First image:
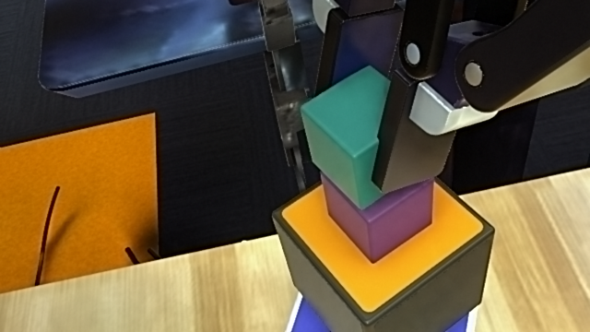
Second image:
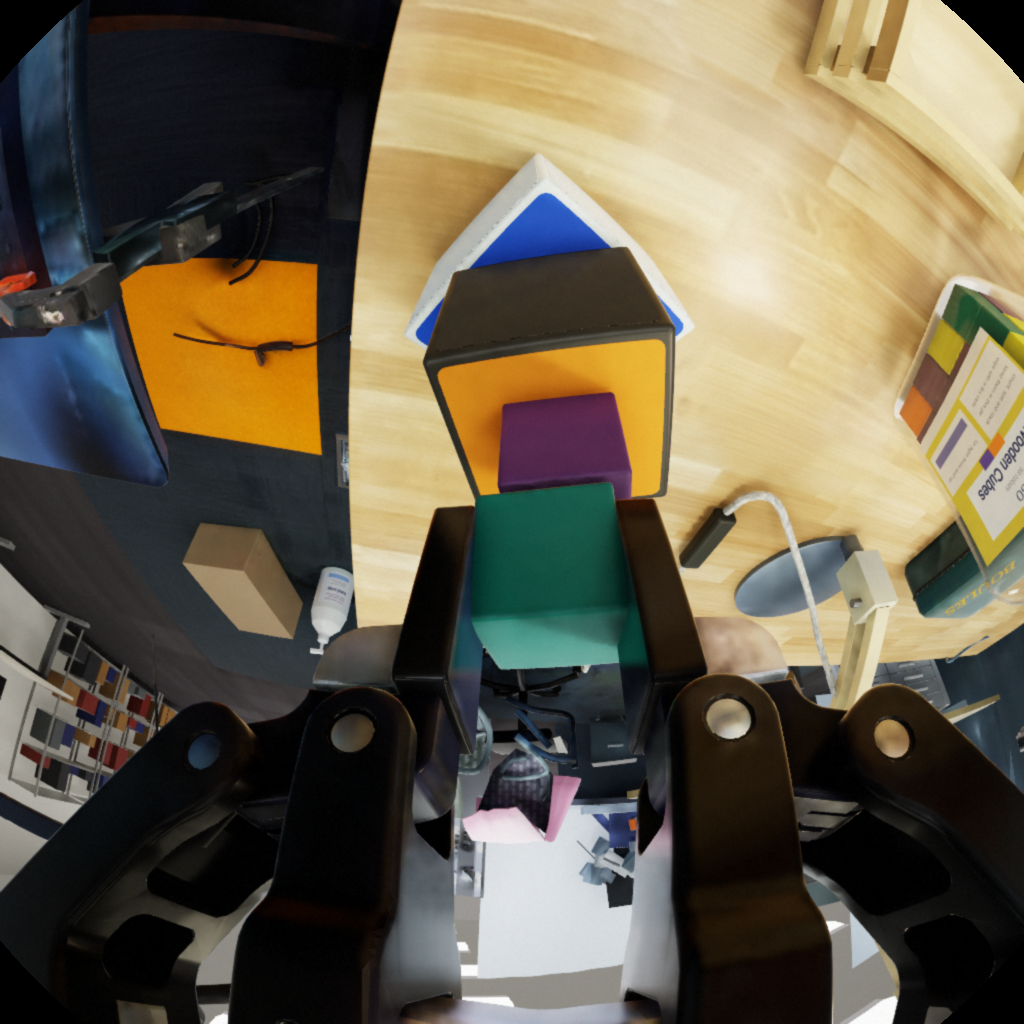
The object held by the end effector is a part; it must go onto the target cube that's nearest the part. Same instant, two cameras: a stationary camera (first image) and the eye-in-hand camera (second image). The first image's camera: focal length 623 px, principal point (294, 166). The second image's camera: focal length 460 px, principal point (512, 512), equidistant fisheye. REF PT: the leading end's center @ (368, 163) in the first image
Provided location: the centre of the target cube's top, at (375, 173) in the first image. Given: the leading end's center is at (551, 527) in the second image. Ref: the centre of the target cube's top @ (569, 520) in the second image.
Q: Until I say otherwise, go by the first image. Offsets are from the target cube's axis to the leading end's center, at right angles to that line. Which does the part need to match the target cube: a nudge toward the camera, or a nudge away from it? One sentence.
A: It needs a nudge toward the camera.
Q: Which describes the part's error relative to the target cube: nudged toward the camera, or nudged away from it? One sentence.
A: It's nudged away from the camera.
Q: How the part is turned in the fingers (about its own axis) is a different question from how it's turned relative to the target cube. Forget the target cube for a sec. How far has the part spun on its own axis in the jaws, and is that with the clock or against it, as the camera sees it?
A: 5.8 degrees against the clock
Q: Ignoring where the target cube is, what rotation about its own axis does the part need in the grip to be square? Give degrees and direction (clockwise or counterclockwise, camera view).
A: 5.8° clockwise
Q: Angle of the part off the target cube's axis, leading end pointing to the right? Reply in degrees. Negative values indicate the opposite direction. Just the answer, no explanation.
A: 1.3
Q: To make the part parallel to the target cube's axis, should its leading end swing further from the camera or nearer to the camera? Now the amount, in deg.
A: 0.1° nearer
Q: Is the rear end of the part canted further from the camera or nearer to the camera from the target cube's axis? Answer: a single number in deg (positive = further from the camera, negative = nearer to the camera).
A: -0.1
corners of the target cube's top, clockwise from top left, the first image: (318, 169), (382, 129), (436, 177), (368, 223)
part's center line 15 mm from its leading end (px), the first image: (364, 131)
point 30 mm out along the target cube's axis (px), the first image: (370, 105)
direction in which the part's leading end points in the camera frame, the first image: [0.17, 0.61, 0.77]
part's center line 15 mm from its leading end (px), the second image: (552, 593)
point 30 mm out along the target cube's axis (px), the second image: (578, 662)
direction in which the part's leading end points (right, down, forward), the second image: [0.03, -0.79, 0.61]
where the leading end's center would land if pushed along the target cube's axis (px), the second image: (551, 522)
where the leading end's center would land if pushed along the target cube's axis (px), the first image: (368, 166)
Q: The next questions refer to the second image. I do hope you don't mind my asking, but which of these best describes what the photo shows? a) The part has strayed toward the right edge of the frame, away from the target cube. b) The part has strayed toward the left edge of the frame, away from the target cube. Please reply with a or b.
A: b
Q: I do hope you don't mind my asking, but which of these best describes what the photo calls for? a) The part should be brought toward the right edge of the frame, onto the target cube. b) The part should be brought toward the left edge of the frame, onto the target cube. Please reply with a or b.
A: a
